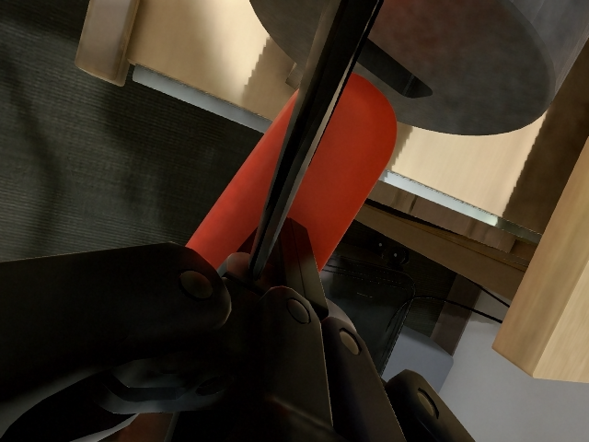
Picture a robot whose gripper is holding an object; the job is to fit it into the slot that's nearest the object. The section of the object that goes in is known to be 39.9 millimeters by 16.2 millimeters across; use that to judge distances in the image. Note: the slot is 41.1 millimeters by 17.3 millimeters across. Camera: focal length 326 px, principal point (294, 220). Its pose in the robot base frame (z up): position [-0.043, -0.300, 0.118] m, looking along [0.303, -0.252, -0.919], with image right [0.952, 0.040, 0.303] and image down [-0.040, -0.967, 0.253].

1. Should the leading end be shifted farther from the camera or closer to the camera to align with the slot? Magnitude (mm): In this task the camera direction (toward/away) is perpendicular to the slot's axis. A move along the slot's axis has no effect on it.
farther, 5.4 mm
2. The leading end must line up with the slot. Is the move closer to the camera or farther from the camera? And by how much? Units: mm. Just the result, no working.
farther, 5.4 mm
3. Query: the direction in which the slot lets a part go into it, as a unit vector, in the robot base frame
[0.43, 0.90, 0.00]
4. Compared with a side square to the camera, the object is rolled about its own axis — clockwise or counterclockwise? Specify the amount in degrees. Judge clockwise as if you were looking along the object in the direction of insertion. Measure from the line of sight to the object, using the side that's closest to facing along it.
clockwise, 19°
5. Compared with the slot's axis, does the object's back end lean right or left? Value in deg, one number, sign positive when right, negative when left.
-7
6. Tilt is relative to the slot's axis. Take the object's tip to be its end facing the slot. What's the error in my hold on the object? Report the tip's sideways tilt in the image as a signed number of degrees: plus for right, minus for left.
7°
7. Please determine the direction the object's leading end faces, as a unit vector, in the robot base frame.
[0.54, 0.84, 0.03]
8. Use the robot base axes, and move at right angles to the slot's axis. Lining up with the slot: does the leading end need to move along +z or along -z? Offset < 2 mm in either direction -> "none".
-z
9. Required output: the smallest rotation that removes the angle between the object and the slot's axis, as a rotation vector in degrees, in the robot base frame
[-1, 1, 7]
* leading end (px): (368, 88)
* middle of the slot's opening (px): (380, 64)
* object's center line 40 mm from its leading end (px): (299, 191)
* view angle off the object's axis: 69°
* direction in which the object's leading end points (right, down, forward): [0.55, -0.83, -0.07]
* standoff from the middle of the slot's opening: 10.5 mm
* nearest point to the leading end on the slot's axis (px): (365, 93)
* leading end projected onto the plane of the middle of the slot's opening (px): (383, 58)
